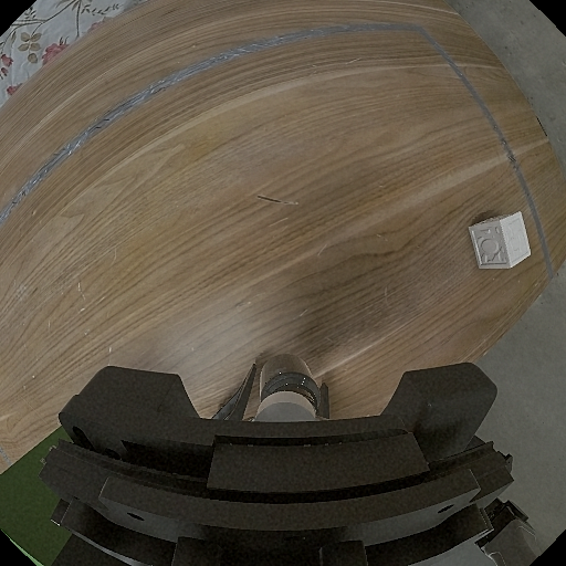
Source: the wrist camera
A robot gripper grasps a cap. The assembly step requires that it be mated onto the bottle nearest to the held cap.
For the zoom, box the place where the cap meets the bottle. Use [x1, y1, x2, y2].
[220, 360, 350, 490]
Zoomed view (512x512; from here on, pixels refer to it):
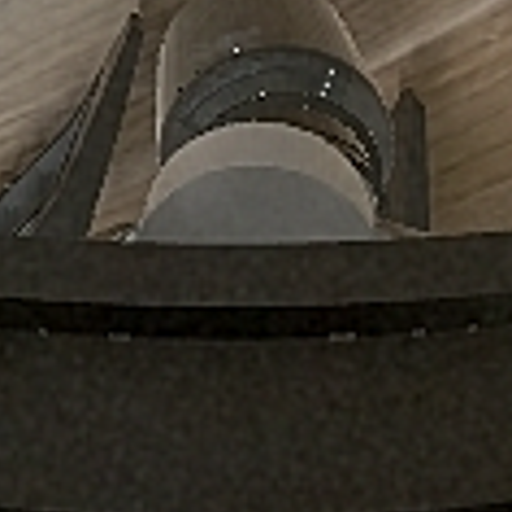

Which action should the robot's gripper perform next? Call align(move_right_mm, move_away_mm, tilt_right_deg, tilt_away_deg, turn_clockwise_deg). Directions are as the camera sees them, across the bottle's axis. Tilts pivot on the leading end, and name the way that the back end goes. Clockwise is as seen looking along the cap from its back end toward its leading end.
align(5.8, 5.2, 5, 7, 0)

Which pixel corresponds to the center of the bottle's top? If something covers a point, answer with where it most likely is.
(296, 232)

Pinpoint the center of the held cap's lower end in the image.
(258, 225)

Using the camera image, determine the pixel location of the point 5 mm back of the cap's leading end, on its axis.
(257, 238)

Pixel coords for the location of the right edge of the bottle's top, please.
(392, 210)

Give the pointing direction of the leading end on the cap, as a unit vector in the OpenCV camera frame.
[0.04, 0.07, 1.00]

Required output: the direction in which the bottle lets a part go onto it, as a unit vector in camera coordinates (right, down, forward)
[-0.08, -0.03, 1.00]

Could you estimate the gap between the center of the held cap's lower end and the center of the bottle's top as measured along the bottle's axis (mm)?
3.7

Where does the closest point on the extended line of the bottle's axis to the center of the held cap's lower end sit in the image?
(298, 243)

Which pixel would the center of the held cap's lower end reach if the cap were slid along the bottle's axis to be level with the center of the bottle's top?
(256, 214)

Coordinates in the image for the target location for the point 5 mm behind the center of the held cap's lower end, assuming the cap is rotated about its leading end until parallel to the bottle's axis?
(261, 241)
